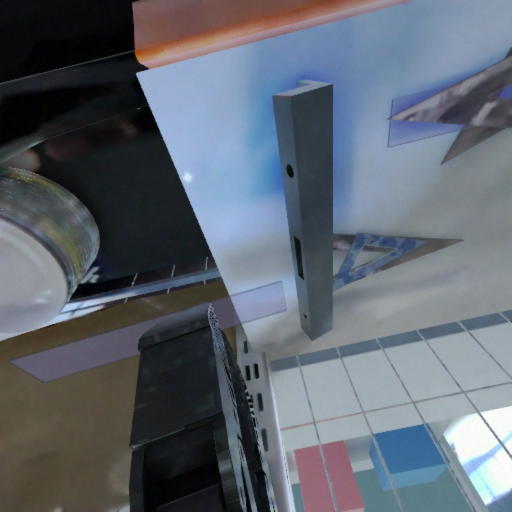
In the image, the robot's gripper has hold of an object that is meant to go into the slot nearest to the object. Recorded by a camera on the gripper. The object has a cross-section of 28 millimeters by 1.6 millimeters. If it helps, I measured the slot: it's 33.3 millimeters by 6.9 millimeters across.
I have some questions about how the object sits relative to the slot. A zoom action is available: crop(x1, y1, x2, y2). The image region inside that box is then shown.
crop(210, 220, 360, 370)
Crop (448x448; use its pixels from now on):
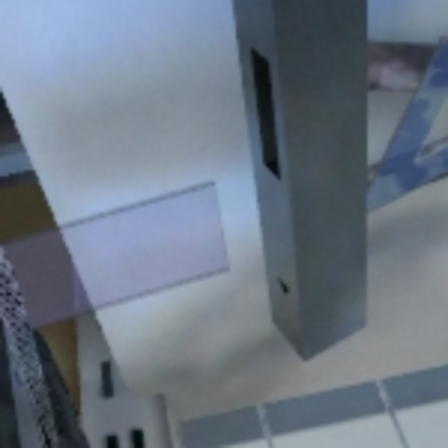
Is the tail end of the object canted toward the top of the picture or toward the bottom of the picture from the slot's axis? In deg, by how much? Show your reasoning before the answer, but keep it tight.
Leading end at (221, 228)
30 mm back along its center line: (83, 268)
If it were straight, that would be at (93, 294)
The difference has a component of 26.3 px toward the top of the picture
At about 4.99 px/mm, that's 26.3 / 4.99 = 5.3 mm
Its tail end leans asin(5.3 / 30) = 10° that way, so its leading end points toward the bottom of the picture
Answer: up, 10°
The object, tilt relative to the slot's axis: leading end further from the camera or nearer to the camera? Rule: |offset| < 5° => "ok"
nearer
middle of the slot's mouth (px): (266, 116)
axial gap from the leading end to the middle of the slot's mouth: 19.5 mm
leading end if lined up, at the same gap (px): (188, 154)
